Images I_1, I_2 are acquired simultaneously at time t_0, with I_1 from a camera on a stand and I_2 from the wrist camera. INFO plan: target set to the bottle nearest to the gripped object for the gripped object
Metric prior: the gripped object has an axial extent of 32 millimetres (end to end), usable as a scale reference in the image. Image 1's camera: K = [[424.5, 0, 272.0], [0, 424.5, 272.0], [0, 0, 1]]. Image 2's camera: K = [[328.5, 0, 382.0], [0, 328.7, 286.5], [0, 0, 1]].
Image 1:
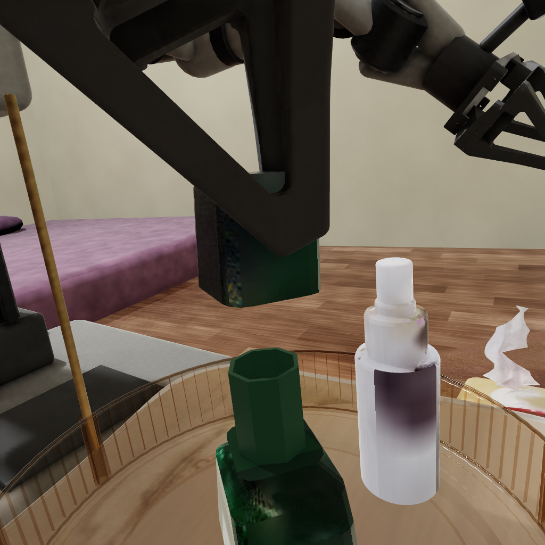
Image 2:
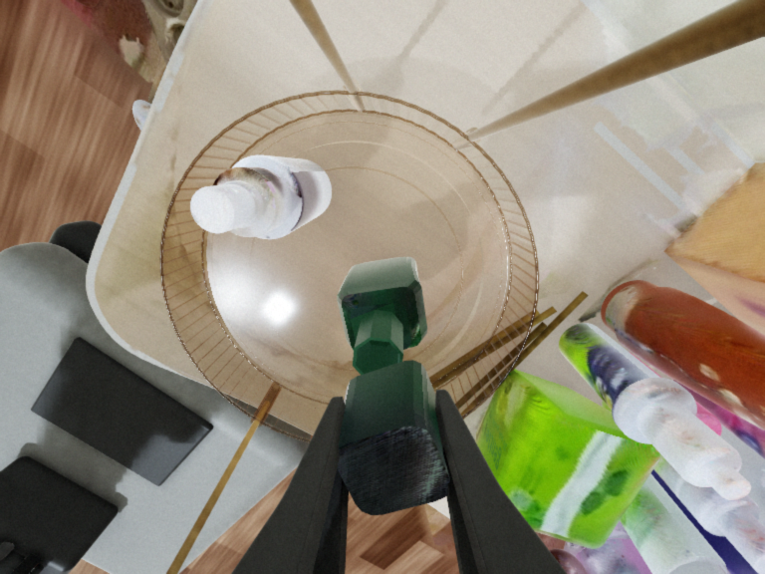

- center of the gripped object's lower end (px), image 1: [257, 286]
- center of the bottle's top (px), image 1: [263, 363]
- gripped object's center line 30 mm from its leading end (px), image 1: [253, 180]
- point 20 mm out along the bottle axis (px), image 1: [256, 305]
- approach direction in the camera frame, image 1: [0.10, 0.96, 0.26]
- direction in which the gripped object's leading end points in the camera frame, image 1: [0.03, 0.97, 0.25]
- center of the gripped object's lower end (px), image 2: [394, 401]
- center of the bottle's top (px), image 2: [377, 360]
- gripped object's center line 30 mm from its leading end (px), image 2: [392, 466]
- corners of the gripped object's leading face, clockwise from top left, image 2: [341, 381], [420, 355], [446, 421], [371, 443]
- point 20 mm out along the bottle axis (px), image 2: [374, 387]
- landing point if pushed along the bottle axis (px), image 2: [395, 359]
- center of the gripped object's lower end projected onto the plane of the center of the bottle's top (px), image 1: [267, 374]
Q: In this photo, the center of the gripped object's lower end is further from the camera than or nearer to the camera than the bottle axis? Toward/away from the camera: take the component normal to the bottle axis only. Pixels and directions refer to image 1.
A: nearer
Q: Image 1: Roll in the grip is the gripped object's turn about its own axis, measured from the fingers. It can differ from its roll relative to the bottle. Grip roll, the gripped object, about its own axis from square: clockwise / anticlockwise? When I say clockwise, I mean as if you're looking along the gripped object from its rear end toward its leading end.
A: anticlockwise
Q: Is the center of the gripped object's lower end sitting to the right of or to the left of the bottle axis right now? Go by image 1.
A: right
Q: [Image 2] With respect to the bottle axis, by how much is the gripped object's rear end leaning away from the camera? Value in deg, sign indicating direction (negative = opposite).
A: -4.0
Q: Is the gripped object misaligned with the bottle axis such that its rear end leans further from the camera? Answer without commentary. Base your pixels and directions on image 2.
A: no
